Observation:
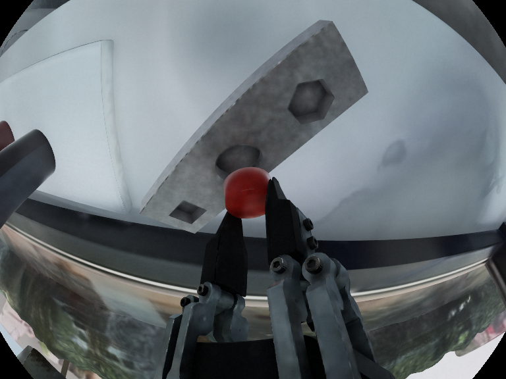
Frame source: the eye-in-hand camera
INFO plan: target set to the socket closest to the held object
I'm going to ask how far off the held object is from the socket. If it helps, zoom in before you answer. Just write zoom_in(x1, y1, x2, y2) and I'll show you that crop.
zoom_in(180, 110, 280, 210)
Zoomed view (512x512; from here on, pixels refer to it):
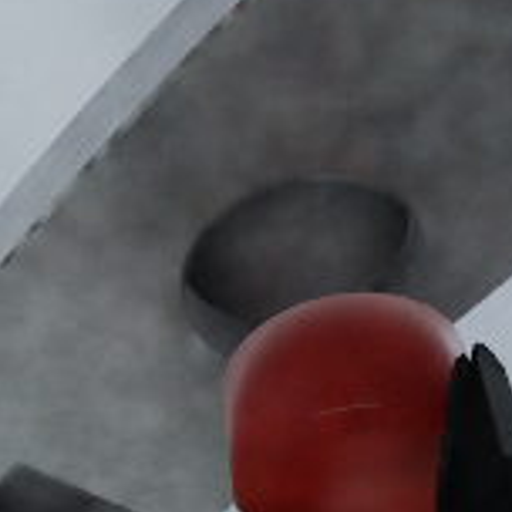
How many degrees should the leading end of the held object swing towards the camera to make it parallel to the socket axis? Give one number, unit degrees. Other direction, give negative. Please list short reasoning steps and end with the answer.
Leading end at (346, 380)
10 mm back along its center line: (358, 444)
If it were straight, that would be at (363, 439)
The difference has a component of 3.0 px further from the camera
At about 5.33 px/mm, that's 3.0 / 5.33 = 0.6 mm
Its tail end leans asin(0.6 / 10) = 3° that way, so its leading end points nearer to the camera
=> -3
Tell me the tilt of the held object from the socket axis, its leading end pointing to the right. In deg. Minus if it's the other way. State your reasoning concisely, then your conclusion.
Leading end at (346, 380)
10 mm back along its center line: (358, 444)
If it were straight, that would be at (363, 439)
The difference has a component of 6.7 px to the left
At about 8.37 px/mm, that's 6.7 / 8.37 = 0.8 mm
Its tail end leans asin(0.8 / 10) = 5° that way, so its leading end points to the right
=> 5
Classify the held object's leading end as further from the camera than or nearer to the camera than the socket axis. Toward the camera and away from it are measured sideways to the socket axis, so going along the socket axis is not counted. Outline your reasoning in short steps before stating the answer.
Leading end at (346, 380), socket at (306, 280)
Gap along the axis ≈ 13.4 mm
Pushed straight in, it lands at (325, 311)
Its miss has a component of 35.4 px further from the camera
Scale that way ≈ 5.6 px/mm
Offset = 35.4 / 5.6 = 6.3 mm
=> further
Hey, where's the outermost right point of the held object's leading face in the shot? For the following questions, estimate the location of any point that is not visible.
(467, 353)
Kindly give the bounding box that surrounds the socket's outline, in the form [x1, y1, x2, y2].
[179, 173, 429, 371]
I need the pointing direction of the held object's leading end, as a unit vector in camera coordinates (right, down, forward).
[-0.16, -0.77, 0.62]
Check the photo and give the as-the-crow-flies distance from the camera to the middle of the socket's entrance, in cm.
13.4 cm
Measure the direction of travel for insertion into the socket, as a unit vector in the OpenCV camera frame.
[-0.23, -0.72, 0.66]
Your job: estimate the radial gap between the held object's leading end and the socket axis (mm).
6.4 mm
